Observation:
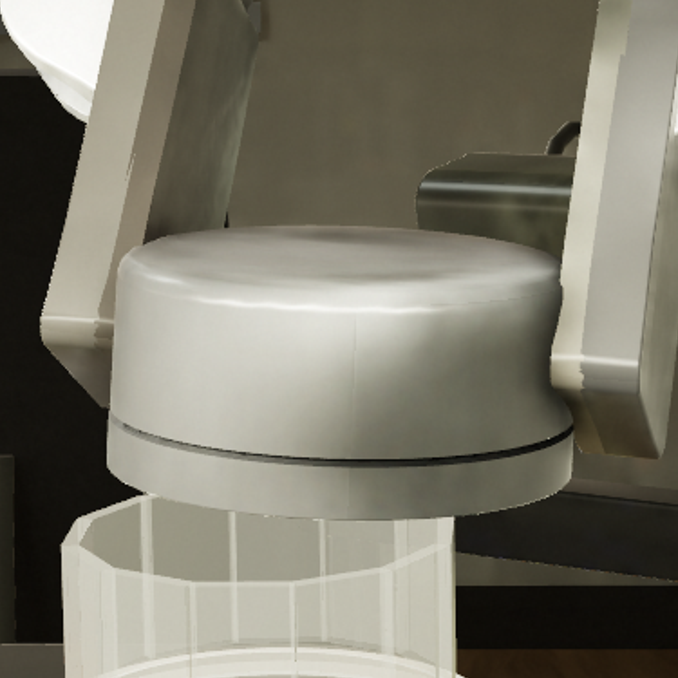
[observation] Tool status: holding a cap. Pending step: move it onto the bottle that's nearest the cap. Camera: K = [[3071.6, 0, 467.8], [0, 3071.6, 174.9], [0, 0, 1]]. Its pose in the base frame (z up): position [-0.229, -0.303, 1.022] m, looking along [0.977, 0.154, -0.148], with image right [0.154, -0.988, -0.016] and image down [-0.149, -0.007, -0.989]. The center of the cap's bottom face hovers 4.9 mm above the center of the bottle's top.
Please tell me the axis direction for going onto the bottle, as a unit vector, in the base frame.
[0.00, 0.00, -1.00]
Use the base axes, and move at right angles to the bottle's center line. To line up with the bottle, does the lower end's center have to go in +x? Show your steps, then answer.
Move right ≈ -6.7 mm, along [0.21, -0.98, 0.00]
Move away from the camera ≈ 0.7 mm, along [0.98, 0.21, 0.00]
x: -6.7 × 0.21 + 0.7 × 0.98 = -0.7 mm
Answer: no
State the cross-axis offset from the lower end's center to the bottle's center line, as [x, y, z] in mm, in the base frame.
[-0.8, 6.7, 0.0]
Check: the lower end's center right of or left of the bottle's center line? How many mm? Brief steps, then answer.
Lower end at (339, 471), bottle at (259, 529)
Gap along the axis ≈ 4.9 mm
Pushed straight on, it lands at (341, 529)
Its miss has a component of 81.1 px right
Scale that way ≈ 12.03 px/mm
Offset = 81.1 / 12.03 = 6.7 mm
Answer: right, 6.7 mm
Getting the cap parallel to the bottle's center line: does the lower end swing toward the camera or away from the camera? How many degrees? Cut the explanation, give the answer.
away, 1°
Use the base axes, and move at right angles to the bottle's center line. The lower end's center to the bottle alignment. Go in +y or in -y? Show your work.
Move right ≈ -6.7 mm, along [0.21, -0.98, 0.00]
Move away from the camera ≈ 0.7 mm, along [0.98, 0.21, 0.00]
y: -6.7 × -0.98 + 0.7 × 0.21 = 6.7 mm
Answer: +y
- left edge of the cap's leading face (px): (105, 461)
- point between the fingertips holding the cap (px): (350, 415)
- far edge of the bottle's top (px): (261, 481)
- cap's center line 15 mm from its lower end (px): (349, 293)
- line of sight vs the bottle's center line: 75°
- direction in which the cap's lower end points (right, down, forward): [-0.06, 0.99, 0.13]
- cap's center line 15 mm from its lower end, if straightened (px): (335, 293)
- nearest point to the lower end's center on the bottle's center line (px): (258, 471)
